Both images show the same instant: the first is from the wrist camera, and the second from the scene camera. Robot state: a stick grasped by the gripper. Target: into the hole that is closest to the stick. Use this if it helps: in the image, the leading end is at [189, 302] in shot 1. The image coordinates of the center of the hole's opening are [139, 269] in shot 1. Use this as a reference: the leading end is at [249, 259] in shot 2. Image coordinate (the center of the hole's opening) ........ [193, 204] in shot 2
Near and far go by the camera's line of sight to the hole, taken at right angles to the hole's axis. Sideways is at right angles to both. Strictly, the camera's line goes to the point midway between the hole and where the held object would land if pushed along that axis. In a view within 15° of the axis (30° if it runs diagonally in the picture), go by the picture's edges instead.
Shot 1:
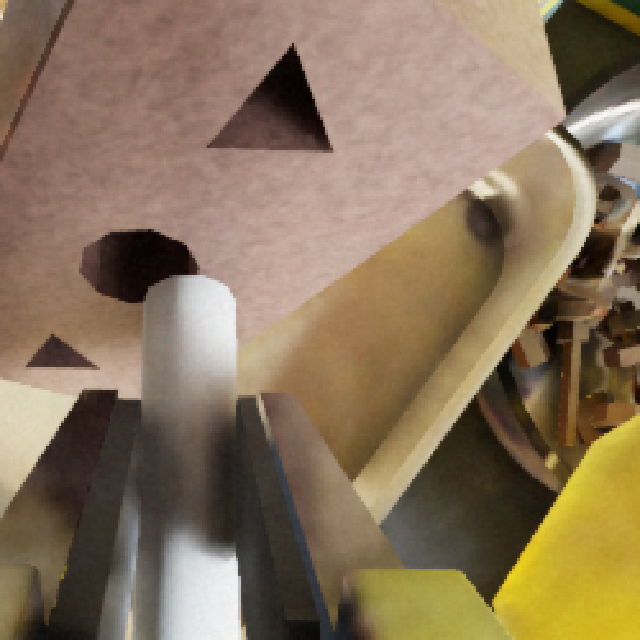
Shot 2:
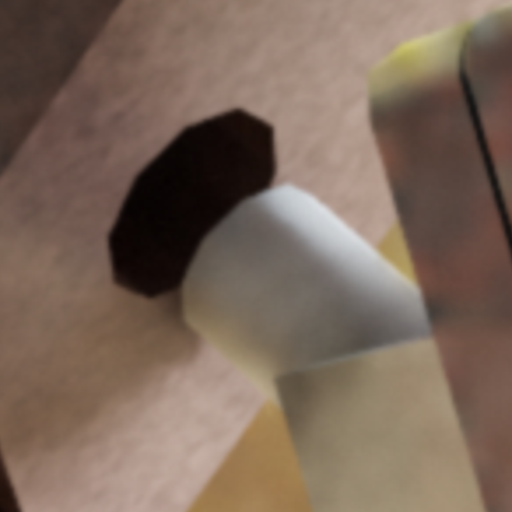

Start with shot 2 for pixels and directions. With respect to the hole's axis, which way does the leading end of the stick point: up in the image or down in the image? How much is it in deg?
Up, 1°
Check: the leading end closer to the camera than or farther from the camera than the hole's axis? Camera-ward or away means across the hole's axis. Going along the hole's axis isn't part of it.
Farther
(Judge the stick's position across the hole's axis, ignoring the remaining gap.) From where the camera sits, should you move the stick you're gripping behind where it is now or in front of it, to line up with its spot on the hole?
In front
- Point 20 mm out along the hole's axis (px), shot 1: [136, 415]
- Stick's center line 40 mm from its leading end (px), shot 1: [185, 602]
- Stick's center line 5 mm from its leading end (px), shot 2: [295, 300]
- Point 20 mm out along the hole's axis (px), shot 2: [391, 370]
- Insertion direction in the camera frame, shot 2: [-0.64, -0.58, 0.51]
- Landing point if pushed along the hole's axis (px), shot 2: [242, 253]
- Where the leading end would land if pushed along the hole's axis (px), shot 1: [189, 297]
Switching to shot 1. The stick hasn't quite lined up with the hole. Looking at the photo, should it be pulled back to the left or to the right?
It should be pulled back to the left.
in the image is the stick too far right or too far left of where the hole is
too far right
